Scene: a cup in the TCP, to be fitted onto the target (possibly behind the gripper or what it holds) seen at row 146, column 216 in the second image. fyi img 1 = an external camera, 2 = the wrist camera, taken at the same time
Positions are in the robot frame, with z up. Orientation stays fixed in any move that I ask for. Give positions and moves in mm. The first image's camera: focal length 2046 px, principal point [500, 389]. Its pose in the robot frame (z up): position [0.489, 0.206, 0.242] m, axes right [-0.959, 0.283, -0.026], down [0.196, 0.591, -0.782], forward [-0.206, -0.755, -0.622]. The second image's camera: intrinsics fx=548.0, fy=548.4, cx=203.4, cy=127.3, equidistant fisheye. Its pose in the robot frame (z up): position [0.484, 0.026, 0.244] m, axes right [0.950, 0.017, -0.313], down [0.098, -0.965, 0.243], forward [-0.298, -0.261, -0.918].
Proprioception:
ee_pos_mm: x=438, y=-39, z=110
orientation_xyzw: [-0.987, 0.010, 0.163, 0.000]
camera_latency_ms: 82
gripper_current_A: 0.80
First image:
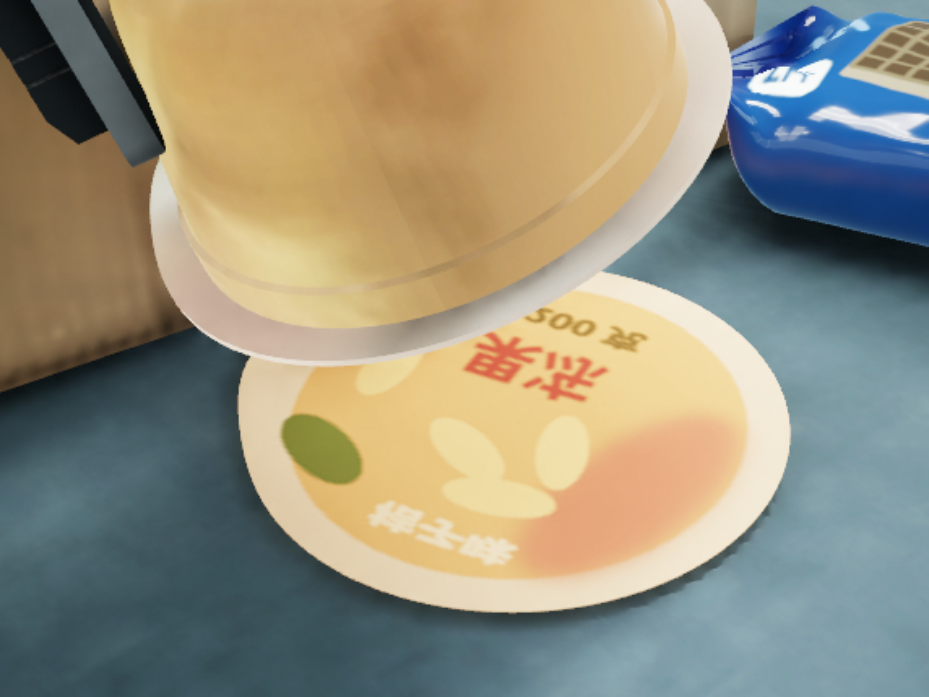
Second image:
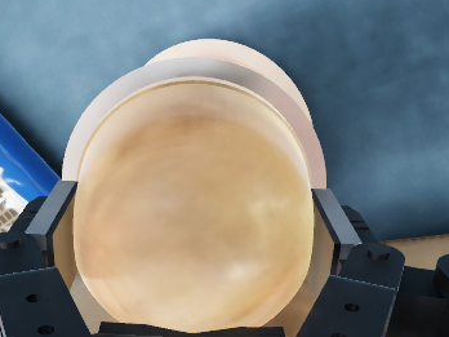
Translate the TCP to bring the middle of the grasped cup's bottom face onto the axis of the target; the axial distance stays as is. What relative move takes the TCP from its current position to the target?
x=-11, y=0, z=0

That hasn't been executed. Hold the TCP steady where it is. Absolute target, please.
x=438, y=-39, z=110
